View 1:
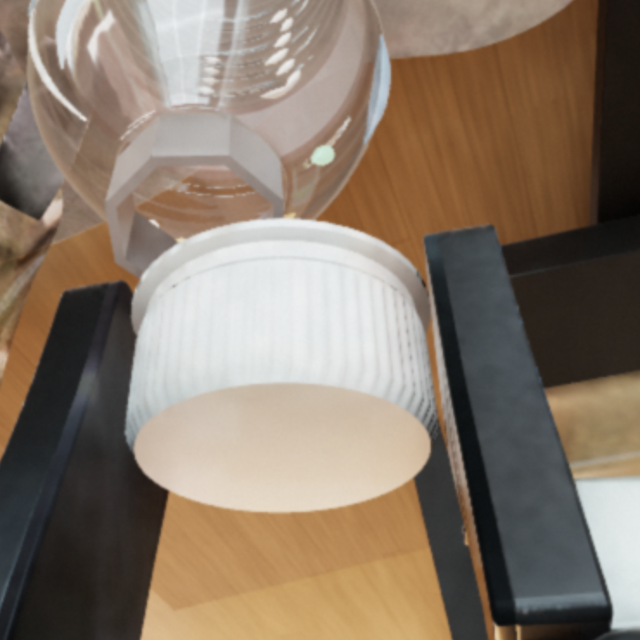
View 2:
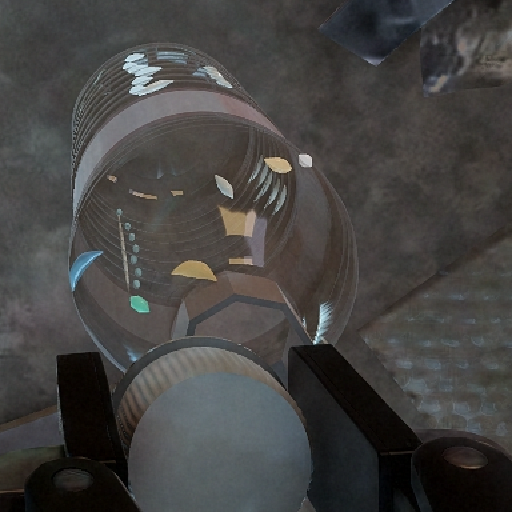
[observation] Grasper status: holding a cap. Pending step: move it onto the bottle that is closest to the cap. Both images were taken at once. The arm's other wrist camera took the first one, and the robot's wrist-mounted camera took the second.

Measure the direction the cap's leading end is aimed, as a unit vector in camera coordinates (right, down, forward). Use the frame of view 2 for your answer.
[-0.02, -0.01, 1.00]
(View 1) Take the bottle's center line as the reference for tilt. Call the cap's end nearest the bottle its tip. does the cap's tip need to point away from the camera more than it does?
yes
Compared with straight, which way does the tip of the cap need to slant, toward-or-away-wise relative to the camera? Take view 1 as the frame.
Away from the camera
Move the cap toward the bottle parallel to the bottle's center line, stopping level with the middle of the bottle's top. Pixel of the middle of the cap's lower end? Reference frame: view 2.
(184, 368)
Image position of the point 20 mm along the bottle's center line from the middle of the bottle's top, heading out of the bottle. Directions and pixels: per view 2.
(266, 411)
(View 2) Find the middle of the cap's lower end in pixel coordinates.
(199, 430)
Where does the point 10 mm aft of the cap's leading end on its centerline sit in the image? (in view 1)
(282, 402)
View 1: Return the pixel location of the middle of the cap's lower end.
(281, 317)
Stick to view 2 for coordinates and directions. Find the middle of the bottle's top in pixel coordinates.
(245, 356)
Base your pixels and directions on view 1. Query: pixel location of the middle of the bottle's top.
(196, 232)
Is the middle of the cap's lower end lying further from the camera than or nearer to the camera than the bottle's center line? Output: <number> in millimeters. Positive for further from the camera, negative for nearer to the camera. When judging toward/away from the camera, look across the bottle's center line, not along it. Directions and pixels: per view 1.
-5
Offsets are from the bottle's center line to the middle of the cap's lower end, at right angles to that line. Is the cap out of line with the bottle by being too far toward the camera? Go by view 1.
Yes
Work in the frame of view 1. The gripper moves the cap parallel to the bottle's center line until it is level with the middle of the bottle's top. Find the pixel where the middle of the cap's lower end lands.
(274, 201)
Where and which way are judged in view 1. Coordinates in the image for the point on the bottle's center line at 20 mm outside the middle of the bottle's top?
(187, 337)
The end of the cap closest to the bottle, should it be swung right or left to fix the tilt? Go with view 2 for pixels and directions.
It should be swung right.
